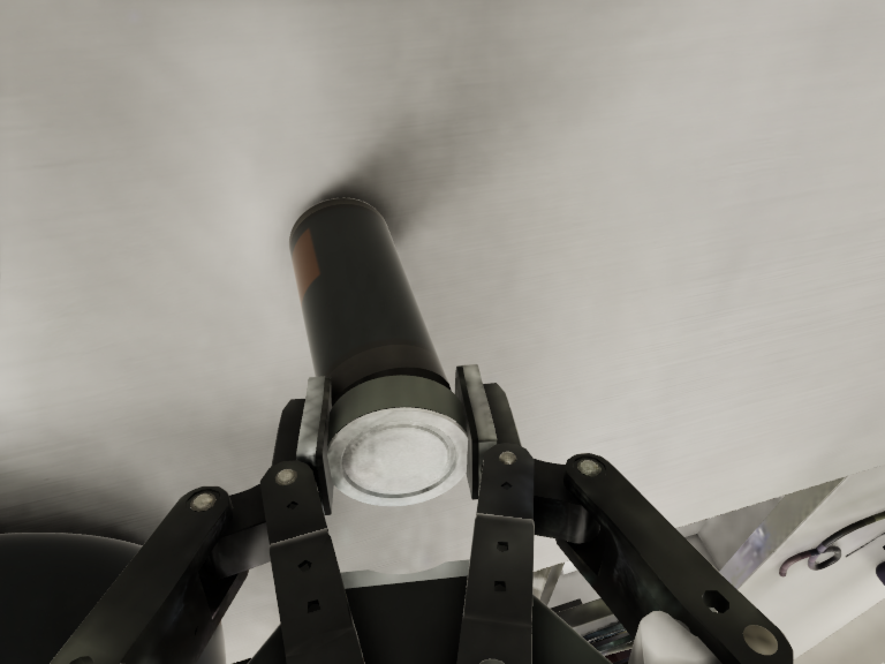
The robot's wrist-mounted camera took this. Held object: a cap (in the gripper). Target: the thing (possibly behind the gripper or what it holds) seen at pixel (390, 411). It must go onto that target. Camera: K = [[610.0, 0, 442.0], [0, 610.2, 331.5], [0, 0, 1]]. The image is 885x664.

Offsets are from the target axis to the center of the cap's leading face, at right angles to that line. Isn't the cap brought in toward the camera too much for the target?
Yes
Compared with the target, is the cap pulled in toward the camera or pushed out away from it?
Pulled in
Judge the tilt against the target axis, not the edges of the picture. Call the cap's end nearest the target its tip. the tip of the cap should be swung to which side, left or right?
left
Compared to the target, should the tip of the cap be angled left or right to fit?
Left.
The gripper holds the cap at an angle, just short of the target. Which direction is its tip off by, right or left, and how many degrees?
Right, 9 degrees
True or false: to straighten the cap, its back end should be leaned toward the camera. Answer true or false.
false
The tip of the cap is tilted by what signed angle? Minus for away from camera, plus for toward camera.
-9°
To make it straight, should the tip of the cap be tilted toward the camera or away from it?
The tip should be tilted 9° toward the camera.
